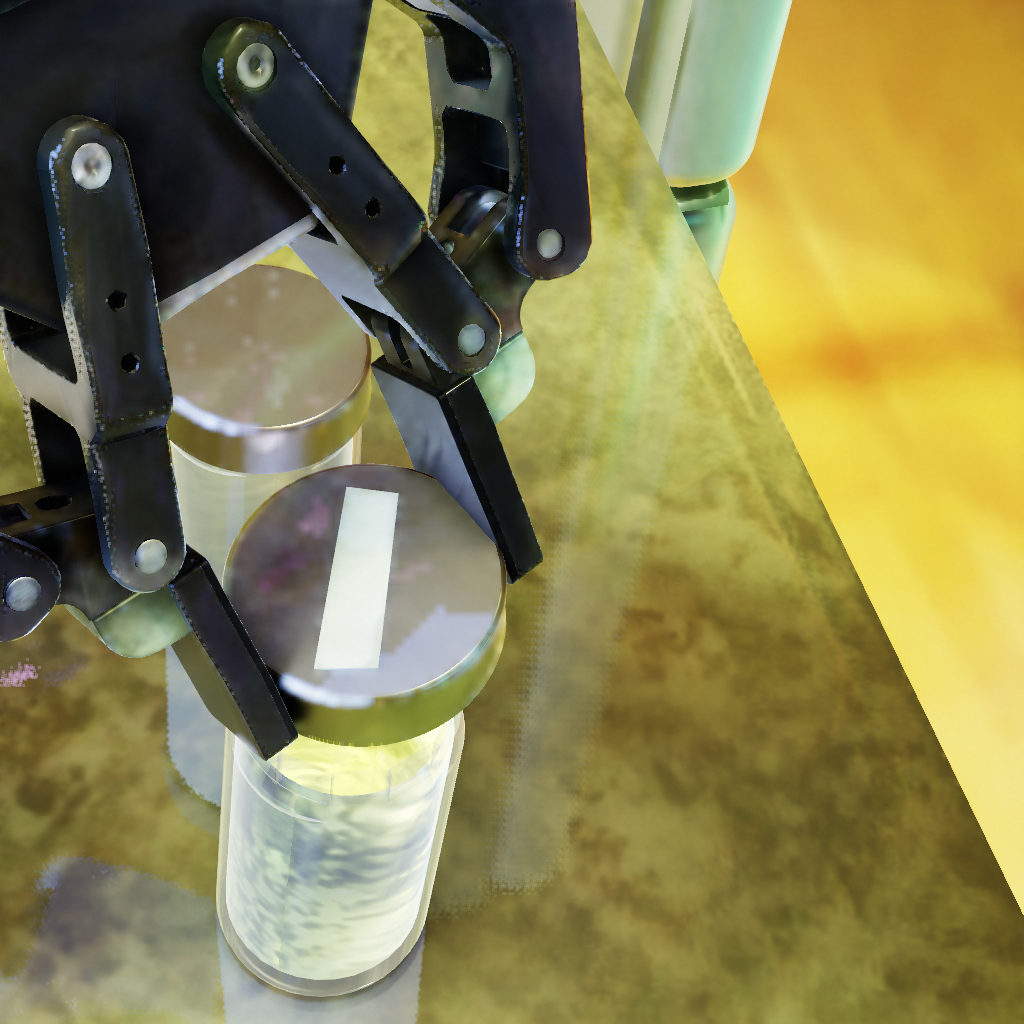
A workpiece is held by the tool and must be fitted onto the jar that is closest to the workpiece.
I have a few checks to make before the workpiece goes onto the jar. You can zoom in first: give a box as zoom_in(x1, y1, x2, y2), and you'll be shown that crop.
zoom_in(0, 370, 560, 930)
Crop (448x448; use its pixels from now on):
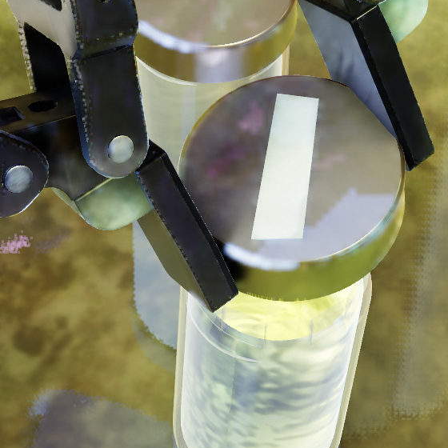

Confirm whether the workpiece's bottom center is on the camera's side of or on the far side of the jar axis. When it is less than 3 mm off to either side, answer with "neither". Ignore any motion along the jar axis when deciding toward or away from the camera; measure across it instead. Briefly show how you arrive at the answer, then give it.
Bottom at (292, 201), jar at (280, 249)
Gap along the axis ≈ 27.8 mm
Pushed straight on, it lands at (285, 274)
Its miss has a component of 24.6 px towards the camera
Scale that way ≈ 3.92 px/mm
Offset = 24.6 / 3.92 = 6.3 mm
Final answer: Camera's side

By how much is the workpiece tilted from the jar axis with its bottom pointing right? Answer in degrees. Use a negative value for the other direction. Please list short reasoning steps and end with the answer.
Bottom at (292, 201)
10 mm back along its center line: (290, 175)
If it were straight, that would be at (294, 173)
The difference has a component of 4.1 px left
At about 5.07 px/mm, that's 4.1 / 5.07 = 0.8 mm
Its tail end leans asin(0.8 / 10) = 5° that way, so its bottom points right
Final answer: 5

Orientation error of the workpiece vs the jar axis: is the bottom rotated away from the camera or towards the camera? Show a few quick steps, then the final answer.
Bottom at (292, 201)
10 mm back along its center line: (290, 175)
If it were straight, that would be at (294, 173)
The difference has a component of 2.8 px towards the camera
At about 4.13 px/mm, that's 2.8 / 4.13 = 0.7 mm
Its tail end leans asin(0.7 / 10) = 4° that way, so its bottom points away from the camera
Final answer: Away

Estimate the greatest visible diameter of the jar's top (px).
181 px

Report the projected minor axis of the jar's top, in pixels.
151 px

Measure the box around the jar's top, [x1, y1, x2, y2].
[190, 176, 369, 327]

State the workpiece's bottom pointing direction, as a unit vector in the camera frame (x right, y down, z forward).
[-0.02, 0.56, 0.83]

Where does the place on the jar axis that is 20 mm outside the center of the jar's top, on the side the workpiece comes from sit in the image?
(284, 197)
